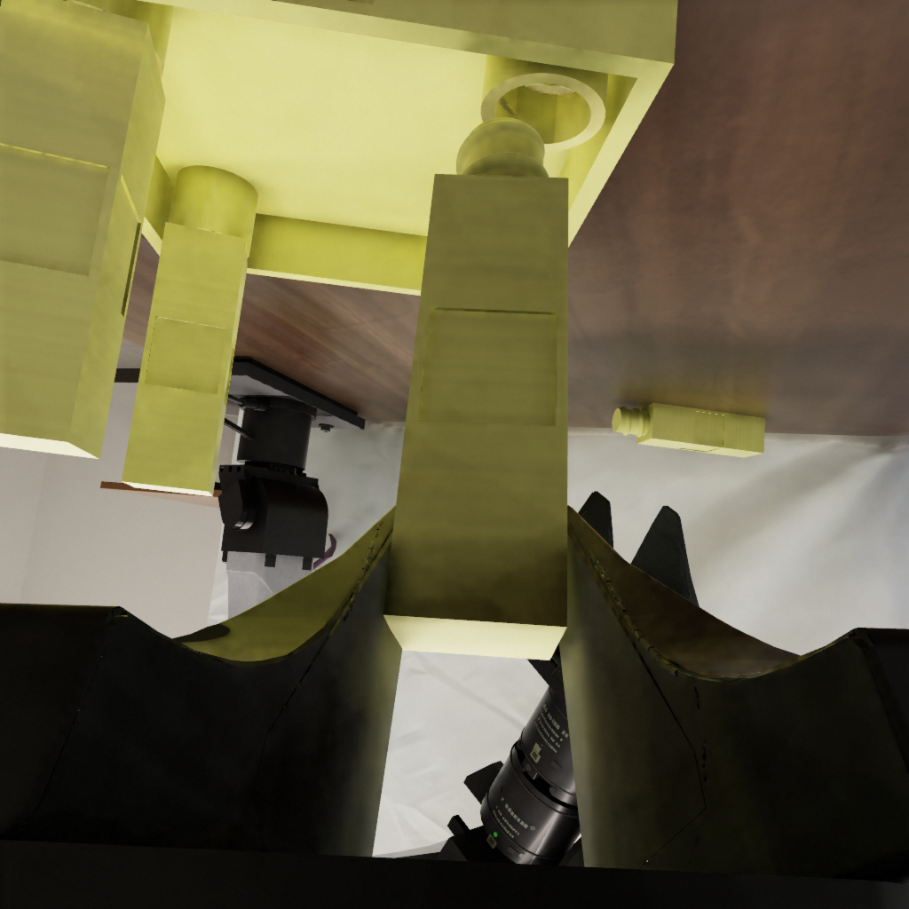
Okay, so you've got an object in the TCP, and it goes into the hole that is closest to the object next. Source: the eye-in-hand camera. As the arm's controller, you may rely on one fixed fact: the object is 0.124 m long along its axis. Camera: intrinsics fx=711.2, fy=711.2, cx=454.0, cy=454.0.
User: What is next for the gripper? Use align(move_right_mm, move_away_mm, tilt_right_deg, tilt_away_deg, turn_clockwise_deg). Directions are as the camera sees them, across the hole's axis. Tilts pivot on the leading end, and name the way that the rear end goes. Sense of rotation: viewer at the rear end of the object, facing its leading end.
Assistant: align(8.9, 0.1, -2, 17, 0)
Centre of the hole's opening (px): (542, 115)
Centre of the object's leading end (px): (504, 149)
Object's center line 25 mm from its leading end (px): (500, 223)
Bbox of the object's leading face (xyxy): [464, 115, 544, 181]
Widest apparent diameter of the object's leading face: 81 px
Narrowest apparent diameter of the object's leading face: 66 px
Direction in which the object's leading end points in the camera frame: [0.07, -0.90, 0.44]
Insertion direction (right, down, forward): [0.10, -0.98, 0.15]
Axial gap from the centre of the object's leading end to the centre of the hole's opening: 10.3 mm
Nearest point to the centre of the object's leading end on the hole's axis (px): (539, 152)
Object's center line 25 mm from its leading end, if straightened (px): (495, 241)
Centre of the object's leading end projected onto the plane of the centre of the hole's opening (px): (507, 112)
